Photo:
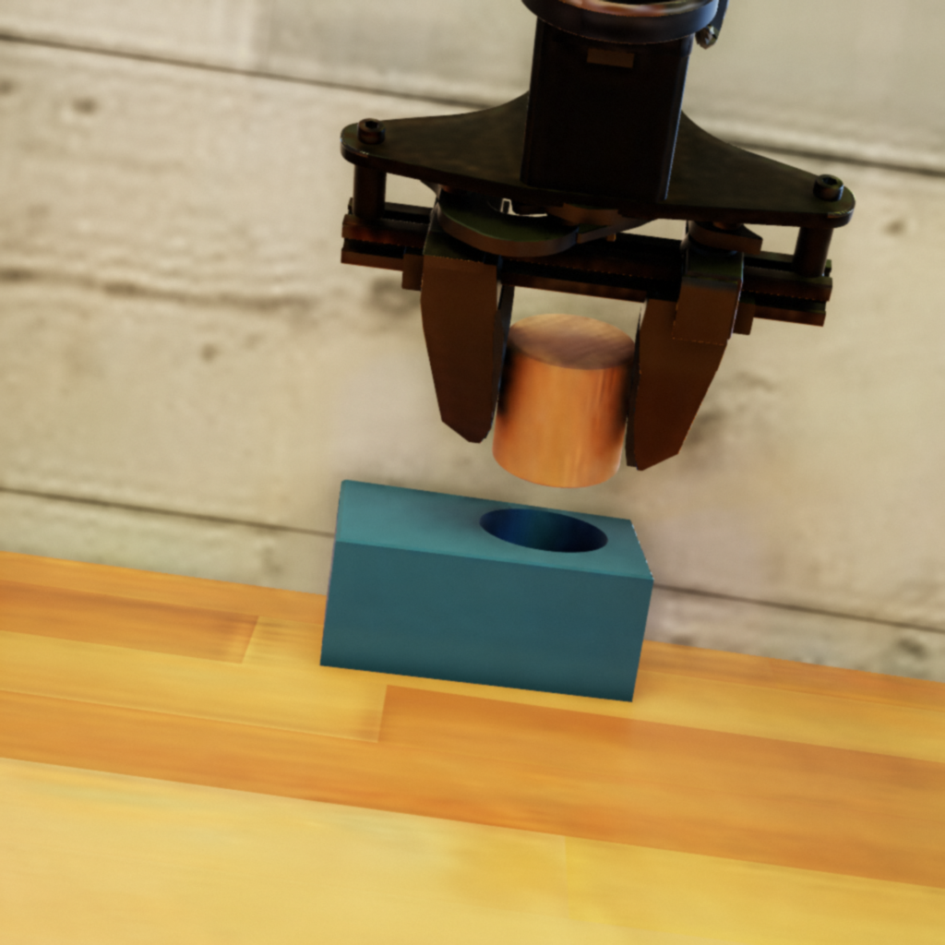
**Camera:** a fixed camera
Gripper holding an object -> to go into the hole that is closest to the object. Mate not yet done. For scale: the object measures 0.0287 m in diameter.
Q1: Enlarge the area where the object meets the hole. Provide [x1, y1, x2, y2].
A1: [320, 250, 710, 640]
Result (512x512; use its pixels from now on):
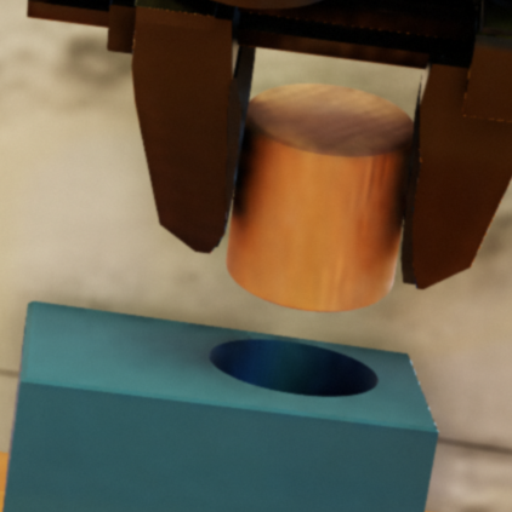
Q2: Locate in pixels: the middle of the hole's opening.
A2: (293, 367)
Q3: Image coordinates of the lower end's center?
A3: (309, 273)
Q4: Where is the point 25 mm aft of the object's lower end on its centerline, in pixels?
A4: (327, 139)
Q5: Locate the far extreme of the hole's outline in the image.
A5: (297, 342)
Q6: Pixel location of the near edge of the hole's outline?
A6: (289, 393)
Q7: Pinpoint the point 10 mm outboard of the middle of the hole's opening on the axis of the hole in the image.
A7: (302, 312)
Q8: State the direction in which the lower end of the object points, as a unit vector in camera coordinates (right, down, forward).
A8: [-0.10, 0.88, 0.47]
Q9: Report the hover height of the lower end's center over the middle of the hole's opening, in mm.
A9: 18.0 mm
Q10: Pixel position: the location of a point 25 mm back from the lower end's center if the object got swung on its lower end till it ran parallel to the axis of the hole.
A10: (332, 130)
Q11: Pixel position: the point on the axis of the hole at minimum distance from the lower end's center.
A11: (309, 268)
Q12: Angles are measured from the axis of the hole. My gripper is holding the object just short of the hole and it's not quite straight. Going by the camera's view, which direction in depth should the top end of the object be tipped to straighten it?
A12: Away from the camera
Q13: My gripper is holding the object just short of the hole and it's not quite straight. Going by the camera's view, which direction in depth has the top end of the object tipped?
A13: Toward the camera
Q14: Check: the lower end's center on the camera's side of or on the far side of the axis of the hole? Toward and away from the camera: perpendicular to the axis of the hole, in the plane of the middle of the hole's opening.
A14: Camera's side
